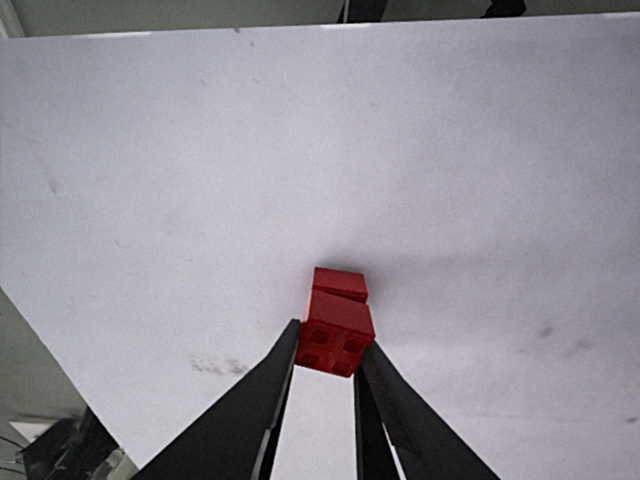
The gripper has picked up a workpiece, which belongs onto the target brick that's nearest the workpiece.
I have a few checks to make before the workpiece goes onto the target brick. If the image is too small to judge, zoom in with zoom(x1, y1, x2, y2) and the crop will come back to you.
zoom(260, 260, 370, 370)
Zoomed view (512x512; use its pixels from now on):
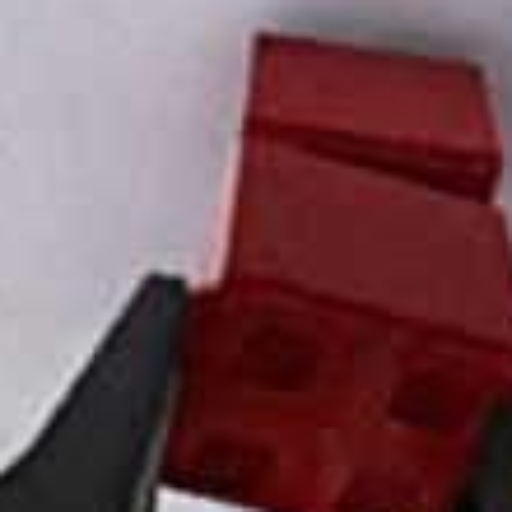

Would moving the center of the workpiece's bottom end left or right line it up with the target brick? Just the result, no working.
Right

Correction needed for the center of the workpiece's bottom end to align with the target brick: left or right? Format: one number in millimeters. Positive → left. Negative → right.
-2.4

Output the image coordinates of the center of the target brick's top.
x=351, y=250

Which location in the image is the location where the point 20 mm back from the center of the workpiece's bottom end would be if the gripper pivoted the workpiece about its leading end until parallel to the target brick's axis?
x=331, y=424

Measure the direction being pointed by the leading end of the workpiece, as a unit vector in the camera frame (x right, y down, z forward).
[0.05, -0.41, 0.91]

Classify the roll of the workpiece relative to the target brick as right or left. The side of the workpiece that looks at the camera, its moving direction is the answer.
Right

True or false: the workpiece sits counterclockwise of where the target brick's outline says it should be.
False.

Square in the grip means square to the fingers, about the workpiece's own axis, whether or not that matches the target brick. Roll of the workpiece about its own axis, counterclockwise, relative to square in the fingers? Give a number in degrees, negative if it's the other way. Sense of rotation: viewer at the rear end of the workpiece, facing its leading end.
-9

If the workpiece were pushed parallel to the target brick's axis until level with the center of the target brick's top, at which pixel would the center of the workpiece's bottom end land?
x=331, y=249

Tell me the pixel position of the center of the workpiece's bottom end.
x=331, y=271

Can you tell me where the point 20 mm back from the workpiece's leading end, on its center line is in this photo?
x=331, y=425

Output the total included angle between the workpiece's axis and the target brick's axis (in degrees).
0°
